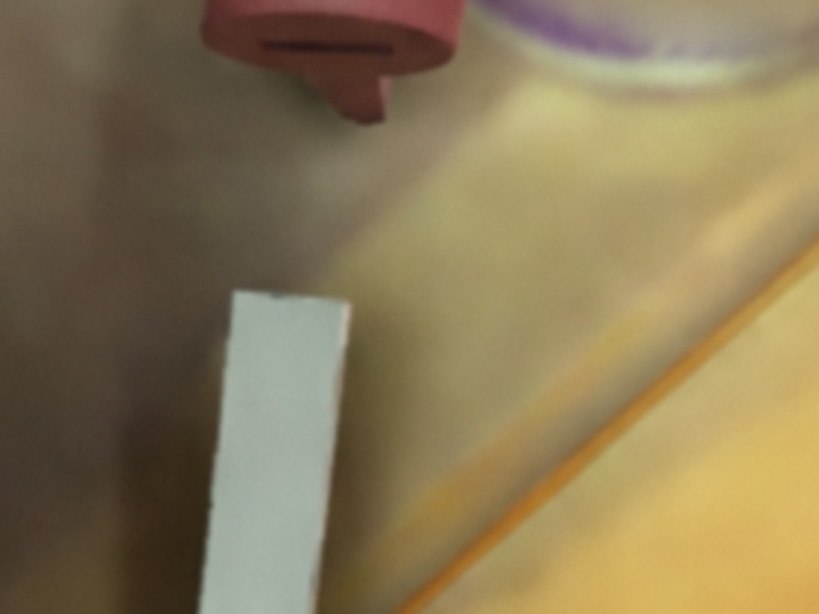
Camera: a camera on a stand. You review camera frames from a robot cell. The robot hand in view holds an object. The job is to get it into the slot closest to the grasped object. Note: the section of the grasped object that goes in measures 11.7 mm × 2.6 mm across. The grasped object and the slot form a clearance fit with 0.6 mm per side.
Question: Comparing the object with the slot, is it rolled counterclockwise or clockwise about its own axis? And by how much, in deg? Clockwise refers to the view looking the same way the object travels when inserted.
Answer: Counterclockwise, 2 degrees
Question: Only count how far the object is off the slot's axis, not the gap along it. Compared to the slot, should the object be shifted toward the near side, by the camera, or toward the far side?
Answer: Toward the near side, 2.0 mm.
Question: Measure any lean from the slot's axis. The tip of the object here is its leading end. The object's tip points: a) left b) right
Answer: a
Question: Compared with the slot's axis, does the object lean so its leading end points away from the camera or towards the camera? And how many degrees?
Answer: Towards, 9 degrees
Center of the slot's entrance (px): [323, 47]
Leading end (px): [291, 294]
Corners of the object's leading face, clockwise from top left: [230, 290], [237, 288], [352, 299], [348, 301]
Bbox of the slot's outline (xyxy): [255, 40, 393, 54]
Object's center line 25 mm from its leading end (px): [264, 531]
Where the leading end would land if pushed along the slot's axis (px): [331, 53]
